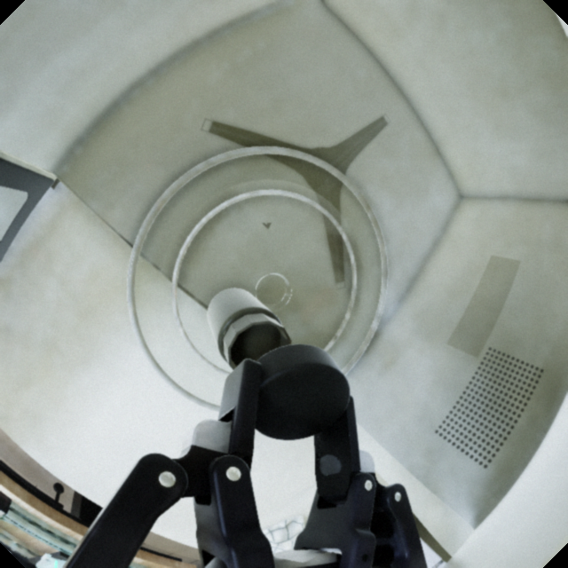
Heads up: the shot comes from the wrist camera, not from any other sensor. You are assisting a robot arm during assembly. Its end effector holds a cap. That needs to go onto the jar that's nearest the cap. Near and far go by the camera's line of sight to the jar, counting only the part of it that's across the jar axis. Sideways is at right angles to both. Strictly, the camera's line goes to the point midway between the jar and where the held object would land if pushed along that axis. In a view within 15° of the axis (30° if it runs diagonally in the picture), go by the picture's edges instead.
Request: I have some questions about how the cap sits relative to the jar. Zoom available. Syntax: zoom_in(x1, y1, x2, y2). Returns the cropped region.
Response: zoom_in(200, 260, 390, 450)
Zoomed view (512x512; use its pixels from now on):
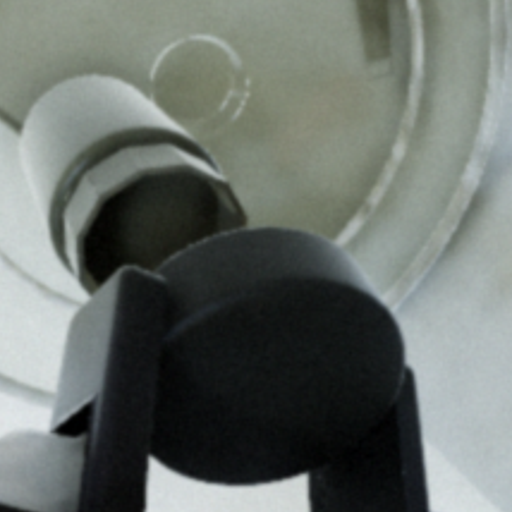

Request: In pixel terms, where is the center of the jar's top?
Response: [164, 249]

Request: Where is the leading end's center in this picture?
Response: [248, 331]

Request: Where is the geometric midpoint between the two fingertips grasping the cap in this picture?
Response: [254, 332]

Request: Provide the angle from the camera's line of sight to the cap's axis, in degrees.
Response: 41

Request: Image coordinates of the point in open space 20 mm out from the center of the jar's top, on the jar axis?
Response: [199, 297]

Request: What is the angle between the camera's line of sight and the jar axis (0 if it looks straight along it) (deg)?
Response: 32

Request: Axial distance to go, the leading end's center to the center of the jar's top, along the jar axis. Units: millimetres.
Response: 33.0 mm

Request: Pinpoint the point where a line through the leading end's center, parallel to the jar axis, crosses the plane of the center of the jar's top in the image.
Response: [182, 248]

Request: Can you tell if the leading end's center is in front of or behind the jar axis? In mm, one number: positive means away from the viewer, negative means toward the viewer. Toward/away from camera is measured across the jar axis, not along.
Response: 2.2

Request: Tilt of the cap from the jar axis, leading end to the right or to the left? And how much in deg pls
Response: 12 deg right

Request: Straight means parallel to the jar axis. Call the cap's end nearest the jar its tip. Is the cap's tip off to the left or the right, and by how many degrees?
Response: The right, 12°
